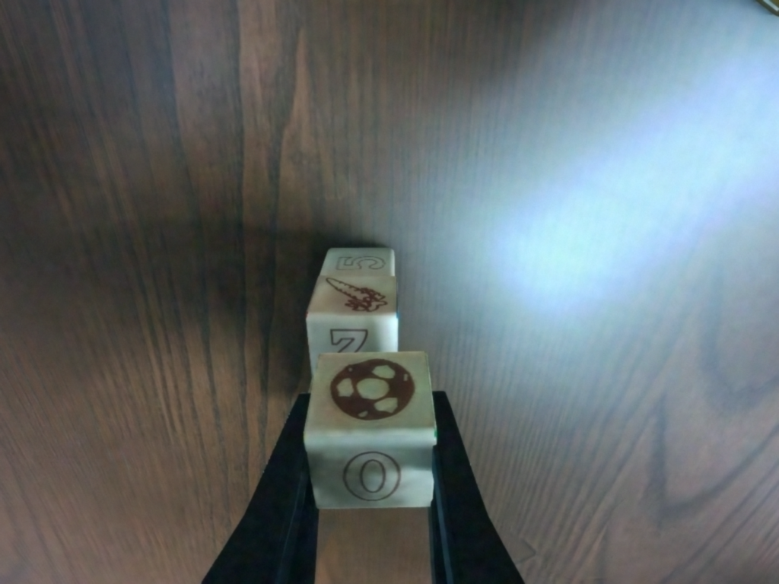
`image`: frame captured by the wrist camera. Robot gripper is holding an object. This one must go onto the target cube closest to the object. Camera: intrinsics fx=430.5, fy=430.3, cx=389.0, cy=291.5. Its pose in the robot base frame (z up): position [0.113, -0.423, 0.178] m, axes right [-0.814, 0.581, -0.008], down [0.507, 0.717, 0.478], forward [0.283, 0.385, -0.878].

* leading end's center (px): (374, 386)
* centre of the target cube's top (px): (353, 352)
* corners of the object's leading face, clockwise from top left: (318, 350), (426, 348), (423, 419), (328, 421)
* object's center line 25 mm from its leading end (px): (372, 459)
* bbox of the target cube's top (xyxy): [304, 315, 398, 386]
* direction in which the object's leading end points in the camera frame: [-0.01, -0.55, 0.84]
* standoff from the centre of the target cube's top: 17.1 mm
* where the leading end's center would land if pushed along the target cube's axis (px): (376, 352)
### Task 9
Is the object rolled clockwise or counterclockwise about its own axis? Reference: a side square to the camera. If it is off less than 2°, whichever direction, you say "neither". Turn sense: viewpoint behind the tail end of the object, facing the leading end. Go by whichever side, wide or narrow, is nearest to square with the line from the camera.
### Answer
counterclockwise
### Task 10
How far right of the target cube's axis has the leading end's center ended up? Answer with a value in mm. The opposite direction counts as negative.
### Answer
7.7
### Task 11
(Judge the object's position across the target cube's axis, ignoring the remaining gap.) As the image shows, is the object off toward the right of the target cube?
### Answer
Yes
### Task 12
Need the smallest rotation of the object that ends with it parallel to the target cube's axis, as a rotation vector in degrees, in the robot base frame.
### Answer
[5, -2, 0]
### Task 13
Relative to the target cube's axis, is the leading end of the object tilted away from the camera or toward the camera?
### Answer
toward
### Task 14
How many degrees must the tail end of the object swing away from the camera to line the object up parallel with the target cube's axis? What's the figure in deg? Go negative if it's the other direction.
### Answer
-5
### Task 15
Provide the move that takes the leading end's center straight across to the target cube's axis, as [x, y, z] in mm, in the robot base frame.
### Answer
[6.3, -4.6, 0.0]
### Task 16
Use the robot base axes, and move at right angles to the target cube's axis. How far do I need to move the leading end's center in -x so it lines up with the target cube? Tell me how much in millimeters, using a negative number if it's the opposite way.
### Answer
-6.3
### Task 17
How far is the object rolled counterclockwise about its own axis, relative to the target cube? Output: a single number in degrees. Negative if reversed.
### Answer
1
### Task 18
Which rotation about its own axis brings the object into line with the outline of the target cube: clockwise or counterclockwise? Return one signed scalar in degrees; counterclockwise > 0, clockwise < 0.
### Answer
-1
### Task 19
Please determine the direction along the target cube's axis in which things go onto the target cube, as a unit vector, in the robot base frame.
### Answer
[0.00, 0.00, -1.00]
